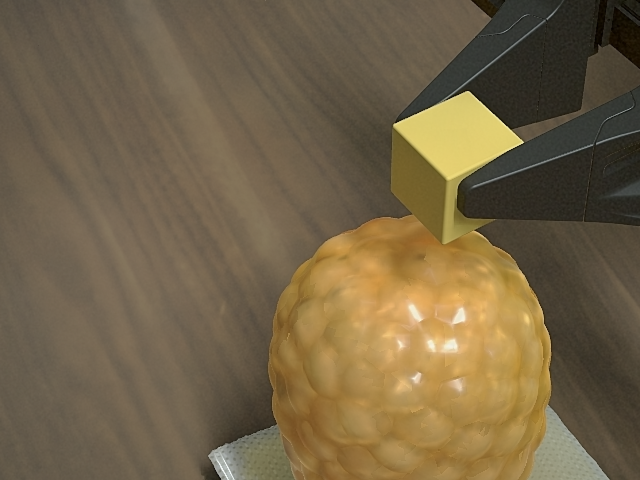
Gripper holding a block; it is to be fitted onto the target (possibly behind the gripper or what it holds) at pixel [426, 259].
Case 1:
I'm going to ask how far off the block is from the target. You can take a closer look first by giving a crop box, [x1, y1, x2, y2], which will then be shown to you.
[310, 80, 560, 330]
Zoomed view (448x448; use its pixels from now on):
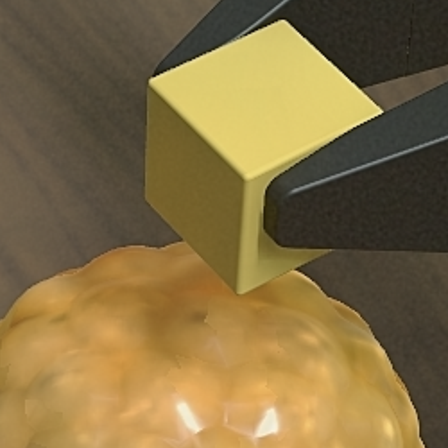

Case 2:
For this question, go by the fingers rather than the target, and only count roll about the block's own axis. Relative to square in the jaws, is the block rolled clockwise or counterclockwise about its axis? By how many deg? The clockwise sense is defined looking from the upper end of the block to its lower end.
Counterclockwise, 1°

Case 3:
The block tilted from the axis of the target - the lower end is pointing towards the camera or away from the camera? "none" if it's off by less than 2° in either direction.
none

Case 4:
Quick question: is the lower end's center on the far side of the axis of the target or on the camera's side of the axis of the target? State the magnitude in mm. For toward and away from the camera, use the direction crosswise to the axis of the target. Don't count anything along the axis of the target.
Far side, 2.0 mm
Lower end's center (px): (256, 215)
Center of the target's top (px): (208, 321)
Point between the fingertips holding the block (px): (218, 170)
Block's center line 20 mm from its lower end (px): (263, 118)
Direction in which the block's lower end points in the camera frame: [0.01, 0.69, 0.73]
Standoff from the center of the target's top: 22.2 mm
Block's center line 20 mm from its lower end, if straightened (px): (262, 120)
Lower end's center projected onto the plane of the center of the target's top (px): (251, 313)
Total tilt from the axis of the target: 2°
